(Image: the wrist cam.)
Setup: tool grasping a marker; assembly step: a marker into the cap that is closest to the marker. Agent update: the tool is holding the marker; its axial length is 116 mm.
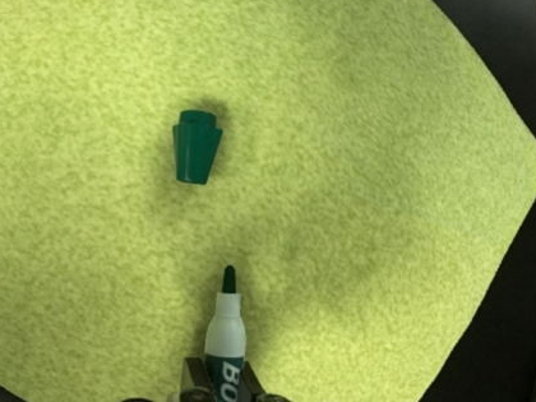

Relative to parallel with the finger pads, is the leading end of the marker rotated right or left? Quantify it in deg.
1 degree right
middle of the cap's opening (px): (191,182)
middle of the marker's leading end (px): (230,264)
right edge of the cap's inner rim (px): (204,184)
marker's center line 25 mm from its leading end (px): (227,324)
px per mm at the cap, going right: 2.5
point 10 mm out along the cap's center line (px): (188,206)
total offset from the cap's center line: 21 mm
